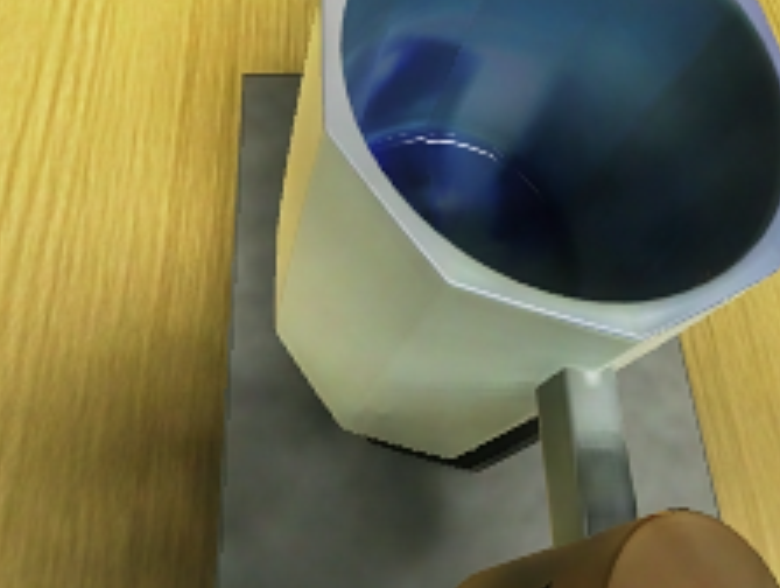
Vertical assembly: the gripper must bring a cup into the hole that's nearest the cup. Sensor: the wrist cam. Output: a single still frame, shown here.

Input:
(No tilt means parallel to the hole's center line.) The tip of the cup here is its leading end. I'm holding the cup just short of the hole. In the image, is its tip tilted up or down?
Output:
Down
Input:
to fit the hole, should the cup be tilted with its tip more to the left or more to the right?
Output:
right
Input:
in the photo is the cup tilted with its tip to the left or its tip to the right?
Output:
left
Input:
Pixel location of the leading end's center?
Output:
(433, 268)
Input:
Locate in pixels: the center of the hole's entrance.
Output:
(460, 278)
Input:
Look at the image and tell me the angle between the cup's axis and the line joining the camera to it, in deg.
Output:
21.8°
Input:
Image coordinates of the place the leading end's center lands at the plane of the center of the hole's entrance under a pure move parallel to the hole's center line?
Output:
(424, 278)
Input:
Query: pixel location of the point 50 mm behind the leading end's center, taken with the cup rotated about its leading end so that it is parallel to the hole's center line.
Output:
(473, 216)
